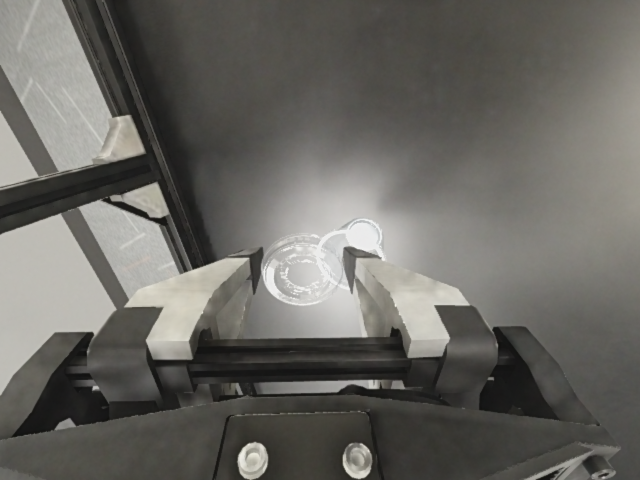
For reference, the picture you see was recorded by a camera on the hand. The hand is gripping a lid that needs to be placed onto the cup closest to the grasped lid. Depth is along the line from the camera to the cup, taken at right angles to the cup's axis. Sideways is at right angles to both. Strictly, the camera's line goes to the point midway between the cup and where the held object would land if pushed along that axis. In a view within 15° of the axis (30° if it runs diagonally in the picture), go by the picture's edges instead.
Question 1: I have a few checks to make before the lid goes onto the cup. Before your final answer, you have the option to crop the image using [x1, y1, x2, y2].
[190, 110, 440, 360]
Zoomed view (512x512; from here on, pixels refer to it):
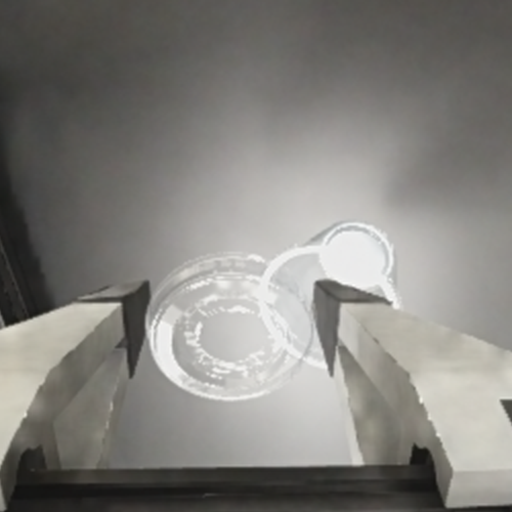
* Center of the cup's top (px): (326, 311)
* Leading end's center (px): (231, 325)
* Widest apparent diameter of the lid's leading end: 170 px
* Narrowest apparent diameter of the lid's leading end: 136 px
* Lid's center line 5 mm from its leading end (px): (231, 337)
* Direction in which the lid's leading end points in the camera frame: [-0.05, -0.53, 0.85]
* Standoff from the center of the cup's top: 17.2 mm
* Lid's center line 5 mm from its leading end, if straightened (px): (224, 336)
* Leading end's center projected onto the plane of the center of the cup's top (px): (255, 294)
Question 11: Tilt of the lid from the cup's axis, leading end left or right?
Left
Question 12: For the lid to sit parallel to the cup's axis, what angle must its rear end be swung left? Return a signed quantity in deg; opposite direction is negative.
+22.7
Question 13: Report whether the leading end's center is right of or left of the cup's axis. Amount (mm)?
20.0 mm left
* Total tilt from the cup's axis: 24.4°
